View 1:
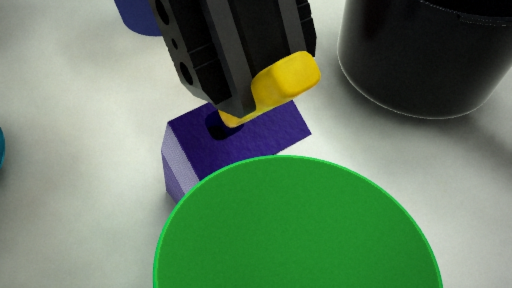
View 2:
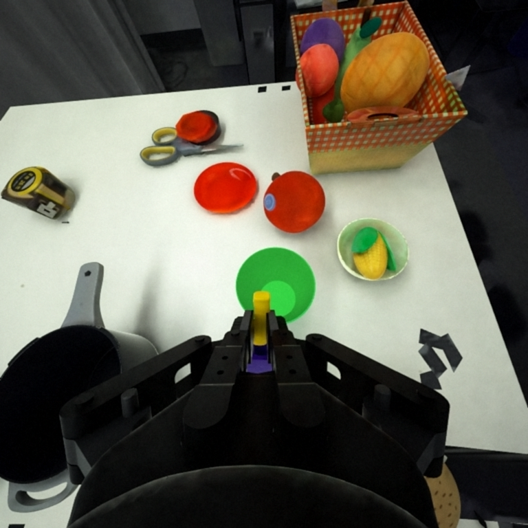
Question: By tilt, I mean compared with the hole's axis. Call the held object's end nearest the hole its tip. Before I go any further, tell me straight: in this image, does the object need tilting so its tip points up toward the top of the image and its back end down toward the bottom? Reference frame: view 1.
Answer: No

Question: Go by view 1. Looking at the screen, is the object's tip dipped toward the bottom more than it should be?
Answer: No

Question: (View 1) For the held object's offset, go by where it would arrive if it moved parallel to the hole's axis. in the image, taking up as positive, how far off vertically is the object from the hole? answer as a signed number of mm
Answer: +1 mm

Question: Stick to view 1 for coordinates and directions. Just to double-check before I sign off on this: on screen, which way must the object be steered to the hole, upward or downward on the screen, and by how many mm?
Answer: Downward, 1 mm

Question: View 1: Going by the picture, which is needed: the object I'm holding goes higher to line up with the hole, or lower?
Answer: lower

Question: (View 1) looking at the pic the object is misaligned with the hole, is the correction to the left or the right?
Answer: to the left

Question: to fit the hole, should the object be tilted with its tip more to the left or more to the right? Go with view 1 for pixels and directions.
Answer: right

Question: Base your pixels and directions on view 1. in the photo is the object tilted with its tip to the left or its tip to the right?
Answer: left
